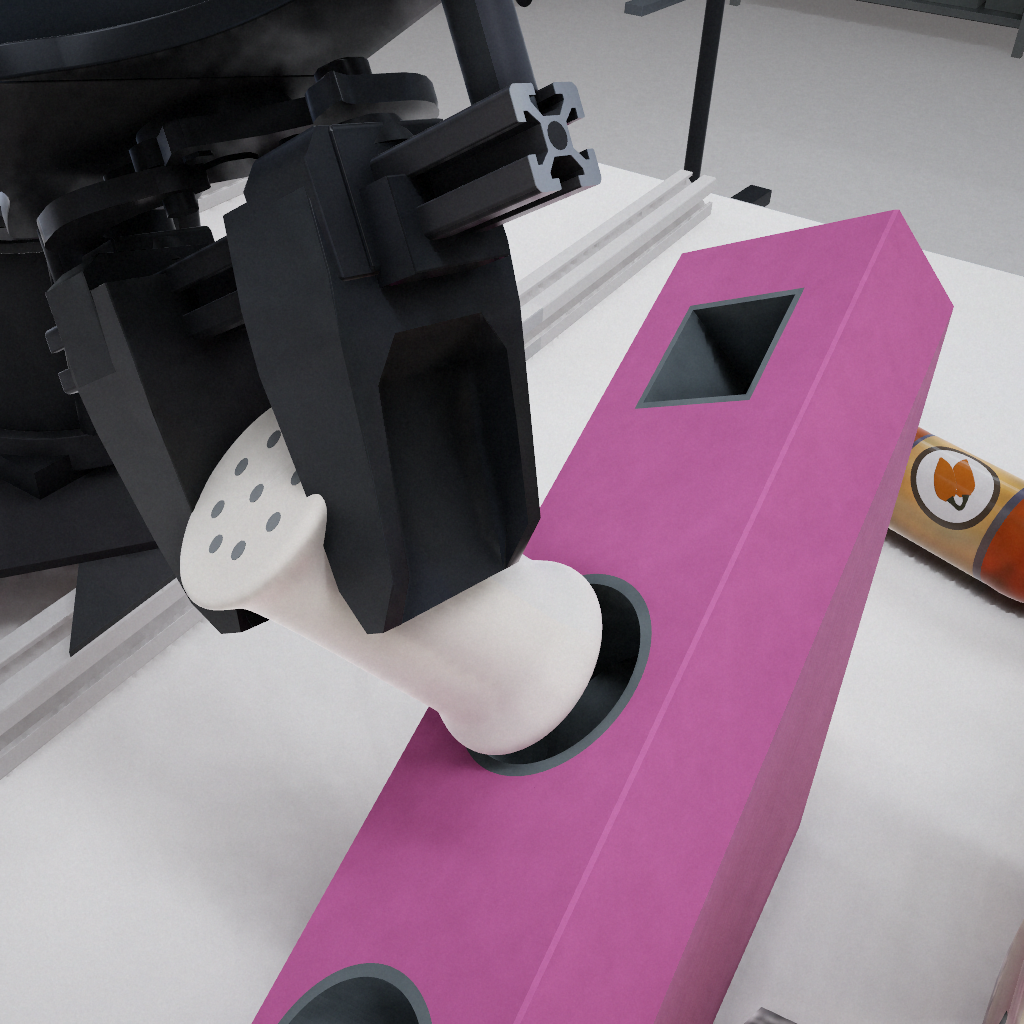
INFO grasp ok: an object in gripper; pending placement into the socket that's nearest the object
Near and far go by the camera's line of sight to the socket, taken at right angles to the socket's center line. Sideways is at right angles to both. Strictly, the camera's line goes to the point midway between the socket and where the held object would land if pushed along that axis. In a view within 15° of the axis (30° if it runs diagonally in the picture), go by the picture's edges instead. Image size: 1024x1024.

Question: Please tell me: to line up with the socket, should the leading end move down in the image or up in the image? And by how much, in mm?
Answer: up, 1.6 mm

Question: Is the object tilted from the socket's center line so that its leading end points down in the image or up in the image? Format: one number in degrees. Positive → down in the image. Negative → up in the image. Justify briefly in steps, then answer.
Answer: Leading end at (522, 658)
30 mm back along its center line: (372, 565)
If it were straight, that would be at (386, 536)
The difference has a component of 30.5 px down in the image
At about 7.74 px/mm, that's 30.5 / 7.74 = 3.9 mm
Its back end leans asin(3.9 / 30) = 7° that way, so its leading end points up in the image
Final answer: -7

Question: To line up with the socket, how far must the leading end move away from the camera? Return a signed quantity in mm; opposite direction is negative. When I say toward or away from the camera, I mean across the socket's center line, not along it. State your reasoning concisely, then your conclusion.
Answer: Leading end at (522, 658), socket at (551, 670)
Gap along the axis ≈ 4.2 mm
Pushed straight in, it lands at (539, 674)
Its miss has a component of 6.1 px farther from the camera
Scale that way ≈ 4.33 px/mm
Offset = 6.1 / 4.33 = 1.4 mm
Final answer: -1.4

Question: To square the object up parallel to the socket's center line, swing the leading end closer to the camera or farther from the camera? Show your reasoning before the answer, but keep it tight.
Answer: If it were straight, the object would be seen about 52° from end-on
It's seen about 49° from end-on
Its back end leans 52 - 49 = 3° closer to the camera, so its leading end points farther from the camera
Final answer: closer
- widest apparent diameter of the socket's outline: 210 px
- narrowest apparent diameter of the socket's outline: 132 px
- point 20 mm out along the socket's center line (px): (466, 592)
